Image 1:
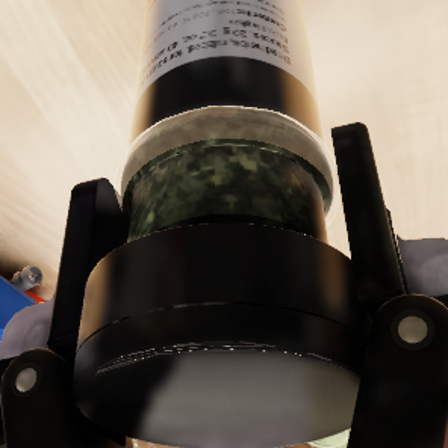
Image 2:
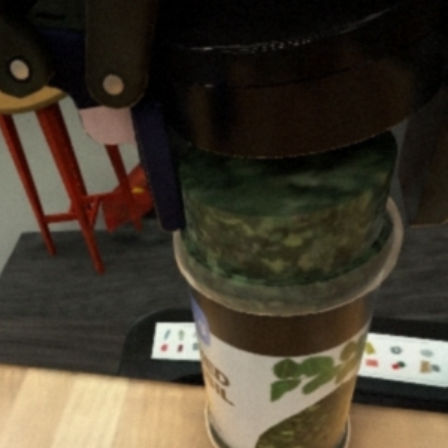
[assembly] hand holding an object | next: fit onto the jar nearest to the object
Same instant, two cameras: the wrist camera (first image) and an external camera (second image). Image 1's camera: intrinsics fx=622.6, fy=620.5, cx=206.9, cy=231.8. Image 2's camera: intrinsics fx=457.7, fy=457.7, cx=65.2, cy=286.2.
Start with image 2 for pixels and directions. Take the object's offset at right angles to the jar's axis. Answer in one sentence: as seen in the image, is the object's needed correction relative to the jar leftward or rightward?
Its needed correction is leftward.
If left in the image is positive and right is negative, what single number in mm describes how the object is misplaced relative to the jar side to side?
-2 mm
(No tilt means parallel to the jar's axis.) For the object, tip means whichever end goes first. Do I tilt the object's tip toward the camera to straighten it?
Yes.
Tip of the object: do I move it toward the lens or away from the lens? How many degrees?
Toward the lens, 2°
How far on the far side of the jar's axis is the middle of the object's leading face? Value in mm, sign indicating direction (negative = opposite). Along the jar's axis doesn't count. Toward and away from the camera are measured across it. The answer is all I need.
8
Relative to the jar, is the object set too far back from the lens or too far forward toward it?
Too far back from the lens, 8 mm.
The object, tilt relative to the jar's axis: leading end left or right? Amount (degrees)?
1° right
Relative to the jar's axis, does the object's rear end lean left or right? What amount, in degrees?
1° left
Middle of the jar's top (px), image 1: (227, 278)
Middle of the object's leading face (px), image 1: (225, 302)
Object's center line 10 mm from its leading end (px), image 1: (225, 354)
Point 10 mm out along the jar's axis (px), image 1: (228, 322)
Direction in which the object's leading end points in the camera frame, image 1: [0.01, -0.82, 0.57]
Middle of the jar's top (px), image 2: (278, 154)
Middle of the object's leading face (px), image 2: (291, 84)
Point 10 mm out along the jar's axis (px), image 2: (279, 109)
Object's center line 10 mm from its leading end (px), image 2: (291, 34)
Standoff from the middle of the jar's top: 11 mm
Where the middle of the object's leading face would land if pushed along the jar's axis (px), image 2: (289, 132)
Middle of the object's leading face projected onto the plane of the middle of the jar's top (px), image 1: (225, 254)
